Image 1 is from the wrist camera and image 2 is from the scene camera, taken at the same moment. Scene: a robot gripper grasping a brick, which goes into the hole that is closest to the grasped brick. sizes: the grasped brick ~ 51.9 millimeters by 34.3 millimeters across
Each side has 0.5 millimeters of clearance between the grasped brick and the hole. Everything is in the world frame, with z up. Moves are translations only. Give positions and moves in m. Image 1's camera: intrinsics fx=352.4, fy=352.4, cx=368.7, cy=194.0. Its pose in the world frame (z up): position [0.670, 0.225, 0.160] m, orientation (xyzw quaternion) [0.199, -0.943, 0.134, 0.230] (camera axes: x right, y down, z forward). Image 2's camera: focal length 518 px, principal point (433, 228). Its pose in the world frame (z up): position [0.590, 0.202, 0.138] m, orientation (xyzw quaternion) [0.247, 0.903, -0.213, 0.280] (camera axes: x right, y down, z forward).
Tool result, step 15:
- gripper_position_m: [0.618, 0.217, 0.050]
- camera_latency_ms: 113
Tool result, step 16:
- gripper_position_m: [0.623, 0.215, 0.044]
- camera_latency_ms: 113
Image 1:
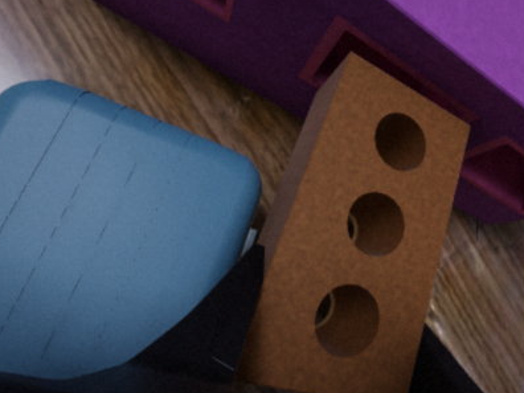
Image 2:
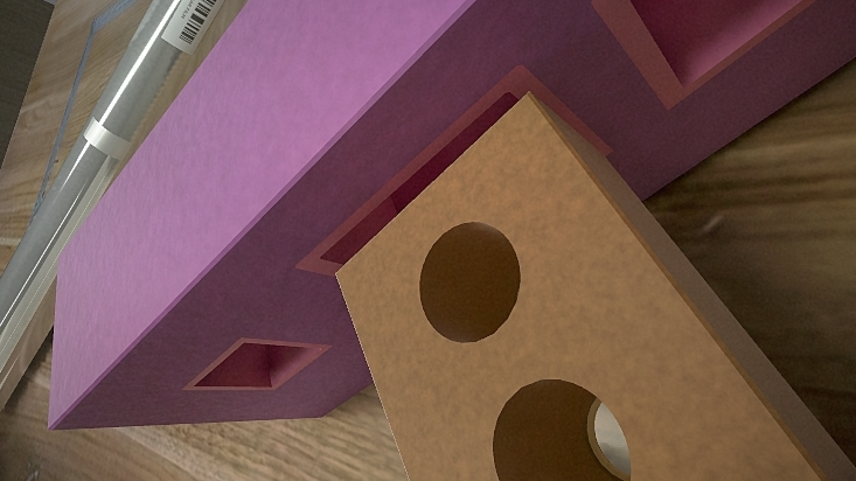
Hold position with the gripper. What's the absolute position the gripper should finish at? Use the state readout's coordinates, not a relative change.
[0.623, 0.215, 0.044]
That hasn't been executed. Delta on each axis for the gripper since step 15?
[0.005, -0.002, -0.006]
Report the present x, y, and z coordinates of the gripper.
[0.623, 0.215, 0.044]
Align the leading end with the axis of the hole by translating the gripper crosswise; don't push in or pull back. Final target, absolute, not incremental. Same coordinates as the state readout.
[0.627, 0.215, 0.042]
